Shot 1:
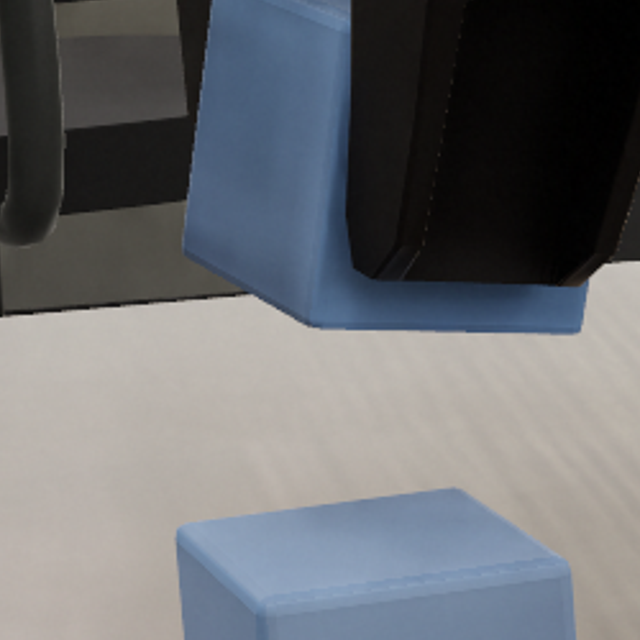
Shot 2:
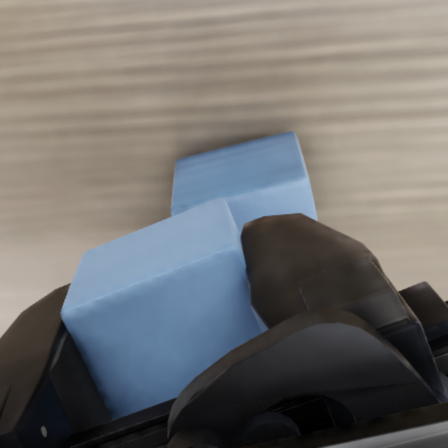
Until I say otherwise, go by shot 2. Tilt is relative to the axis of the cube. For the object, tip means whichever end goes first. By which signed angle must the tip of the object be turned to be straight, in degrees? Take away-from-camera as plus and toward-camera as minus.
-11°

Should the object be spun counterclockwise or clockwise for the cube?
Clockwise

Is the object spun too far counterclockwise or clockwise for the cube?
Counterclockwise

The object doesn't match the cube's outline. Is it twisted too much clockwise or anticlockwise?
anticlockwise

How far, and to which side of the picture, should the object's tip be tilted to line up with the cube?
2° to the right

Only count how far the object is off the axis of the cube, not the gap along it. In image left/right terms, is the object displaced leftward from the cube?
Yes

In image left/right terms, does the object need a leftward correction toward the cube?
No

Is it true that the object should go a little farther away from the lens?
Yes
